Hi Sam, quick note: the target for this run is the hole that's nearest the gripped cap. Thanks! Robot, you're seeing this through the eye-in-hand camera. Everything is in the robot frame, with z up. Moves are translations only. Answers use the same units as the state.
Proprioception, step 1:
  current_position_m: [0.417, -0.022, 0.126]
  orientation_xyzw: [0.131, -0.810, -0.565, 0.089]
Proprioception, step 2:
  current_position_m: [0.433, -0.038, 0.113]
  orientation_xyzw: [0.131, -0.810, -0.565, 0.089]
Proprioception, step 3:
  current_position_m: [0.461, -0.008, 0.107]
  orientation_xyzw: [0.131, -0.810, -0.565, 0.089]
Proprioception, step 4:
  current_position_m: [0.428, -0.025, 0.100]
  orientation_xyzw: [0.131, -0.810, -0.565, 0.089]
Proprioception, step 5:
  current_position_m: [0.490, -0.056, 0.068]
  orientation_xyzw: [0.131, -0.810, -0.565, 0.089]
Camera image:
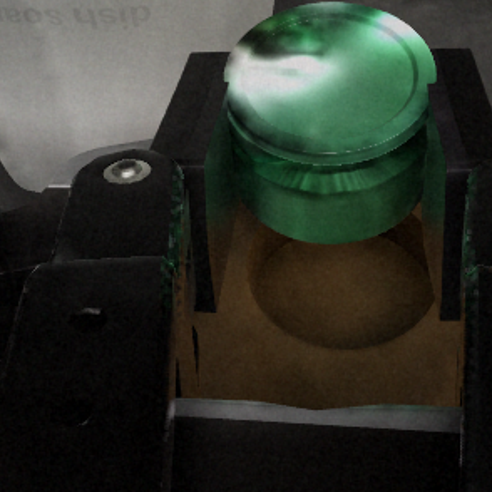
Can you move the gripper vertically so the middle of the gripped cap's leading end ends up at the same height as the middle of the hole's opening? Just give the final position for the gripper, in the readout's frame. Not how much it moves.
[0.490, -0.056, 0.045]
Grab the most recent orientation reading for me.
[0.131, -0.810, -0.565, 0.089]
